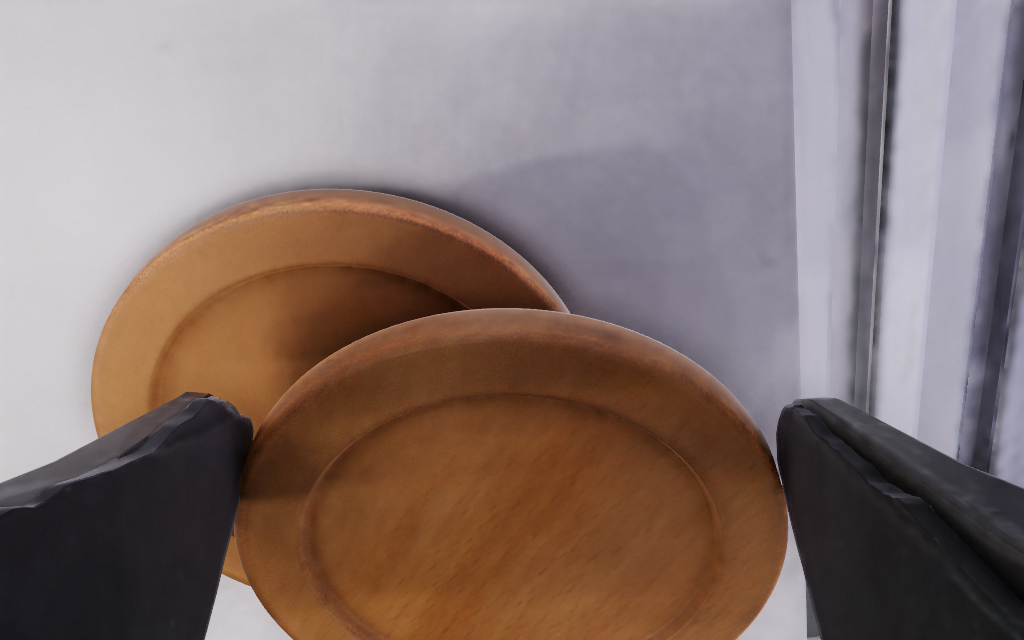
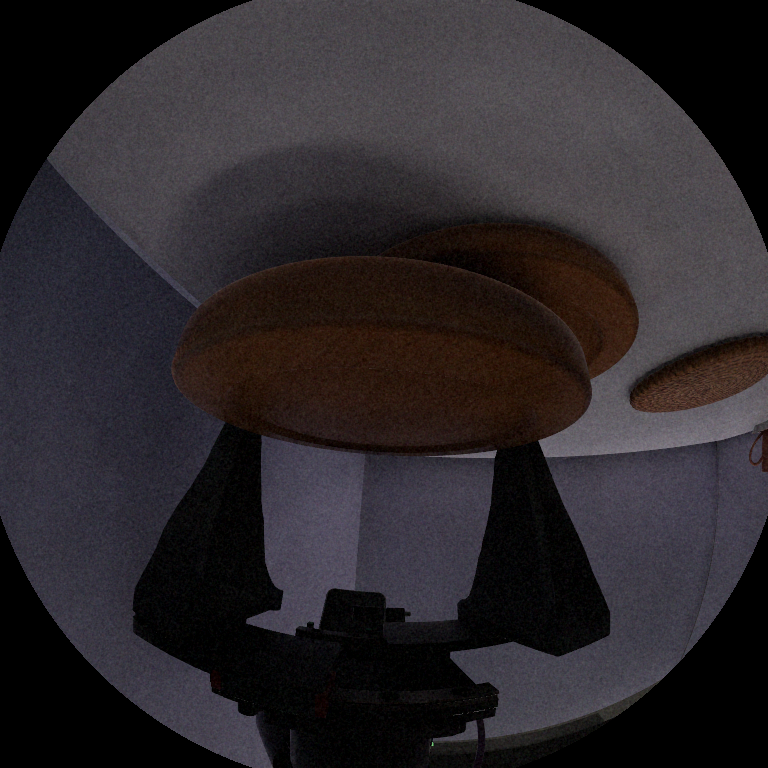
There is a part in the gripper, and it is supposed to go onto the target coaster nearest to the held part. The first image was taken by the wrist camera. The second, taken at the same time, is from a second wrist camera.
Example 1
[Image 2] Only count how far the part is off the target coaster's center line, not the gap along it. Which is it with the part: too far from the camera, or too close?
Too close to the camera, 13 mm.

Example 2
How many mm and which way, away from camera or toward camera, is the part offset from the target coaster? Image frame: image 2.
13 mm toward the camera.

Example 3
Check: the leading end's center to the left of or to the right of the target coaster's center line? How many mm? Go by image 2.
left, 27 mm

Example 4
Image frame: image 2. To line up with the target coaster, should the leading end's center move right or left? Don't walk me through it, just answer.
right

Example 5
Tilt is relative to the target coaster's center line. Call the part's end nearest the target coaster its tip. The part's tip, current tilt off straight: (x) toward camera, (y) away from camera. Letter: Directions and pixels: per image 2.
y

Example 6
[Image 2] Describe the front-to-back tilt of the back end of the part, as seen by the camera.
Leaning toward the camera
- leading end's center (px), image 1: (511, 523)
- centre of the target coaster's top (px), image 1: (348, 435)
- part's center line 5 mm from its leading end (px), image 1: (511, 546)
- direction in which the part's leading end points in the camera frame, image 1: [0.01, -0.58, 0.82]
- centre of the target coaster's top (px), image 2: (485, 362)
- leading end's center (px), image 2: (381, 400)
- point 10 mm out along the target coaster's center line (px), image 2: (487, 395)
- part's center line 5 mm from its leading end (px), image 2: (380, 421)
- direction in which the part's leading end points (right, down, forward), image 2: [0.06, -0.93, 0.37]
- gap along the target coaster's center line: 16 mm
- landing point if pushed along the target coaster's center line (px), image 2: (386, 341)
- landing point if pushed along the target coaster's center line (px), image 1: (510, 463)

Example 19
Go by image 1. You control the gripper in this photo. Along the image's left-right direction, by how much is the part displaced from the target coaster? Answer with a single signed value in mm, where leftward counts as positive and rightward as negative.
-30 mm
